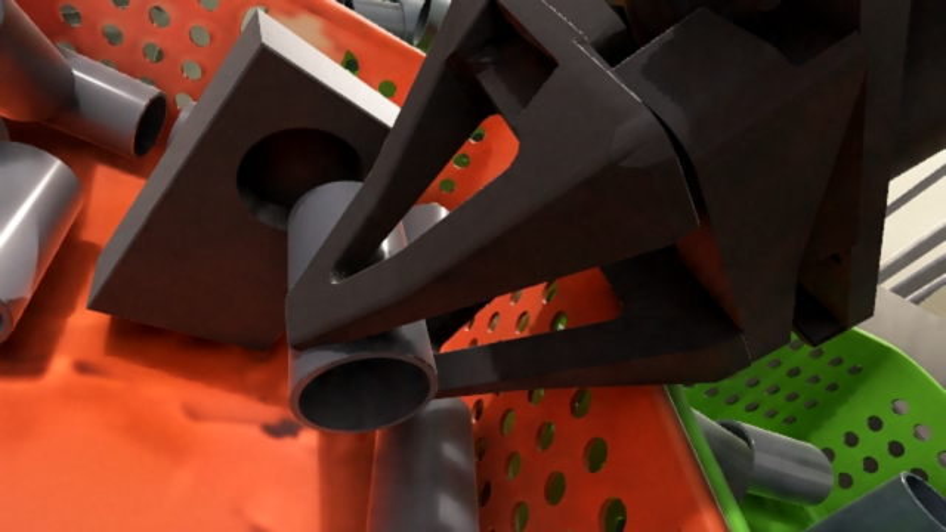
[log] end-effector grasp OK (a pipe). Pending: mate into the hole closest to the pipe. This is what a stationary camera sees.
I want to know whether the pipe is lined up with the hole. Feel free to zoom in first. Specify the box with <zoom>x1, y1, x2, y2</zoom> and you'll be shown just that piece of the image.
<zoom>70, 20, 570, 520</zoom>
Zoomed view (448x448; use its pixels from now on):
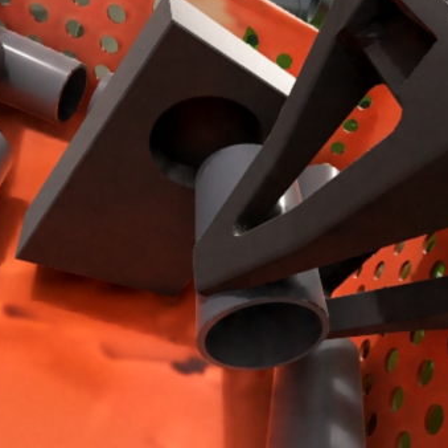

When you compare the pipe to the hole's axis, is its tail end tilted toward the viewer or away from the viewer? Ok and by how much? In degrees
away, 1 degree
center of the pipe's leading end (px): [247, 184]
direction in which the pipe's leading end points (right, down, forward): [-0.24, -0.70, 0.68]
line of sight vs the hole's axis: 34 degrees
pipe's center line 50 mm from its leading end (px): [263, 318]
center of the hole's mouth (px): [210, 146]
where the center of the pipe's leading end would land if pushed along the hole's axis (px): [244, 172]

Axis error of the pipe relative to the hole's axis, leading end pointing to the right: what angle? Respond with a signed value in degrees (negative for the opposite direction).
+5

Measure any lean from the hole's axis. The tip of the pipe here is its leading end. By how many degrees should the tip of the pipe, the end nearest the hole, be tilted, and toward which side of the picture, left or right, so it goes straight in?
5° to the left
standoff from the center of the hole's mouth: 5.9 mm

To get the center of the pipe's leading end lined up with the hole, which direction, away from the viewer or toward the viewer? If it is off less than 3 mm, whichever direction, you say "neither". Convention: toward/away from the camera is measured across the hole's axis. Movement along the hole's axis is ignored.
toward

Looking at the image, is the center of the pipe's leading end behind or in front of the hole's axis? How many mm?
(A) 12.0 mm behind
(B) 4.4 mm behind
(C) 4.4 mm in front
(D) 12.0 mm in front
A

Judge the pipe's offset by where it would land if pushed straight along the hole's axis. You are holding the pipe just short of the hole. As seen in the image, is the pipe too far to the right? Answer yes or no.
Yes

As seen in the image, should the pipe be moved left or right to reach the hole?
Left
